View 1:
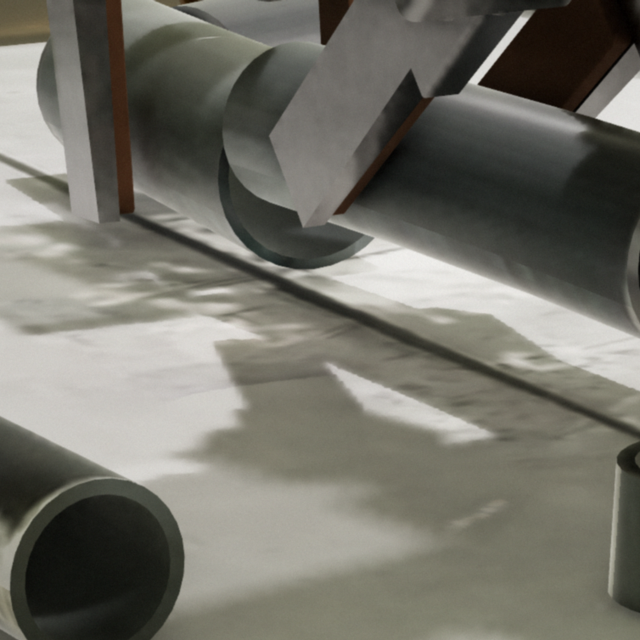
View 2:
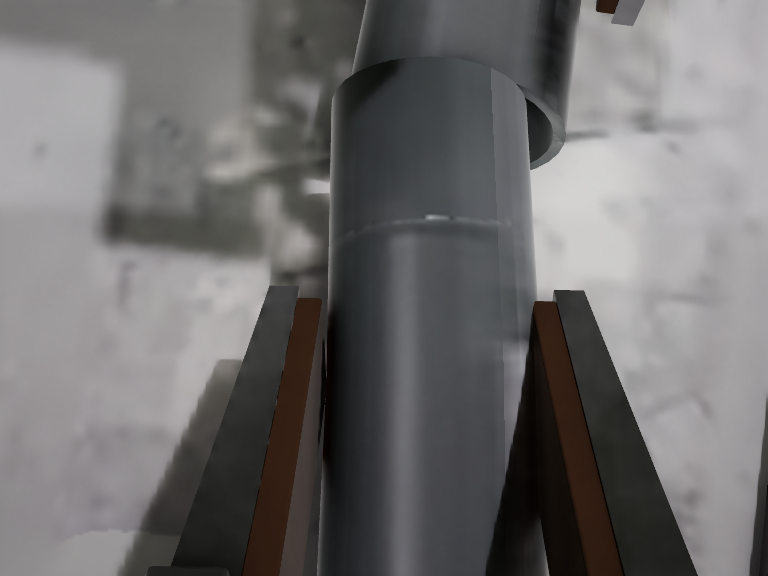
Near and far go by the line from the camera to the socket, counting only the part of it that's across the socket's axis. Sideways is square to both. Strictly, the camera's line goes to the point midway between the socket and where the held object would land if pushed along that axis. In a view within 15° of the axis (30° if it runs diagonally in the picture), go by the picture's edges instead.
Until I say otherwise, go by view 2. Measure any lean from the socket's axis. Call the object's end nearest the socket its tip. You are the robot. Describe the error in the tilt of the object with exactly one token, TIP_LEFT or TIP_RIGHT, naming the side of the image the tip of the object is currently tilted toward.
TIP_LEFT

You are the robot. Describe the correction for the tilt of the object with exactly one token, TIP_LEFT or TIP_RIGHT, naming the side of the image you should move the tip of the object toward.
TIP_RIGHT

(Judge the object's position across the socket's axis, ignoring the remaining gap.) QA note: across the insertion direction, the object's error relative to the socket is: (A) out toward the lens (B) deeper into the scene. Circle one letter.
A

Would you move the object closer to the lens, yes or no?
No

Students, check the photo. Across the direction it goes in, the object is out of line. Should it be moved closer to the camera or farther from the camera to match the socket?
Farther

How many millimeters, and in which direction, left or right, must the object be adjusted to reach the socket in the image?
3.9 mm, right
